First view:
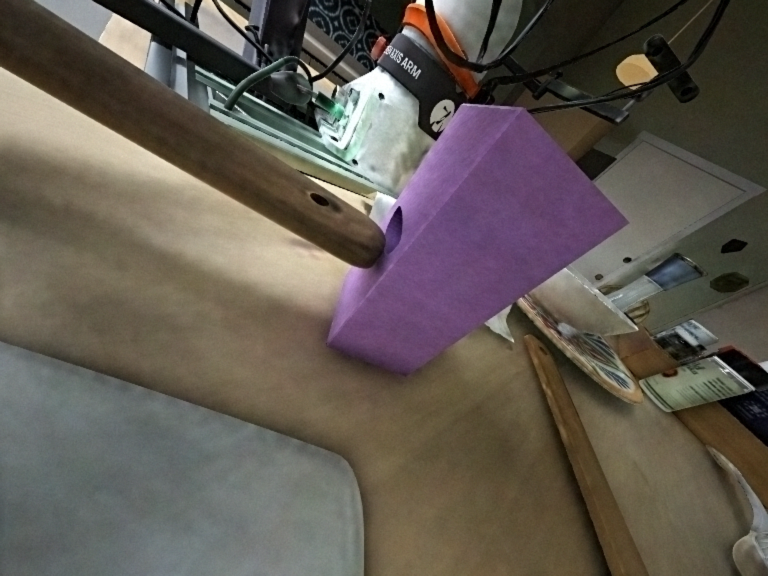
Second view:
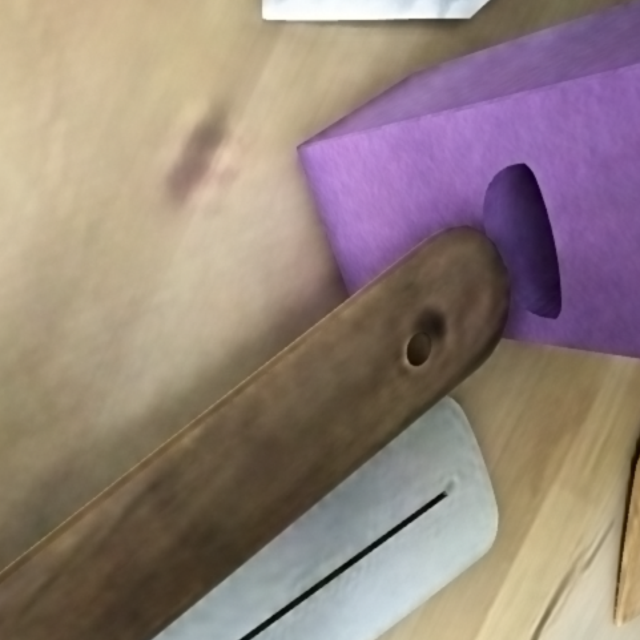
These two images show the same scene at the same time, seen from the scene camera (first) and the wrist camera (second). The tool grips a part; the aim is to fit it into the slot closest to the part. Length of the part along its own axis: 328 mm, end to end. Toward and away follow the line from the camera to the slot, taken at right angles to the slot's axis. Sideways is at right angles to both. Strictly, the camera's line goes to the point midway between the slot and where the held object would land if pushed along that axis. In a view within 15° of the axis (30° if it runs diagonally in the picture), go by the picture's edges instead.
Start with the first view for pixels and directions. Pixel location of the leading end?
(378, 252)

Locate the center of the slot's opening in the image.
(392, 230)

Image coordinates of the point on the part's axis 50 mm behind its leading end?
(225, 160)

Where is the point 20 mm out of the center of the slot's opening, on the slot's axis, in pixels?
(341, 198)

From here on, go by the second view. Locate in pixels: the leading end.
(482, 274)

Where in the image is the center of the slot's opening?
(519, 245)

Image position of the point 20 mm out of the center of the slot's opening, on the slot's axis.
(440, 306)

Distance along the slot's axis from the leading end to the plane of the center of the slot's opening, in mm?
0.9 mm

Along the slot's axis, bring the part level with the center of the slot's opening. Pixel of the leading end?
(486, 271)

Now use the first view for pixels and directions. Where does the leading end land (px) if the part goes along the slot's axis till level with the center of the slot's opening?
(380, 254)

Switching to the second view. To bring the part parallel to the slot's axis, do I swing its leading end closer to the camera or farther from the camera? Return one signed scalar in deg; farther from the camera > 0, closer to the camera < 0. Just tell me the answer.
-1

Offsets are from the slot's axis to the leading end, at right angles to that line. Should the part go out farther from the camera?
No

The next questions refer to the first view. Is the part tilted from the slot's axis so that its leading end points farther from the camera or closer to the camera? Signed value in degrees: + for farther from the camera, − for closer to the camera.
1
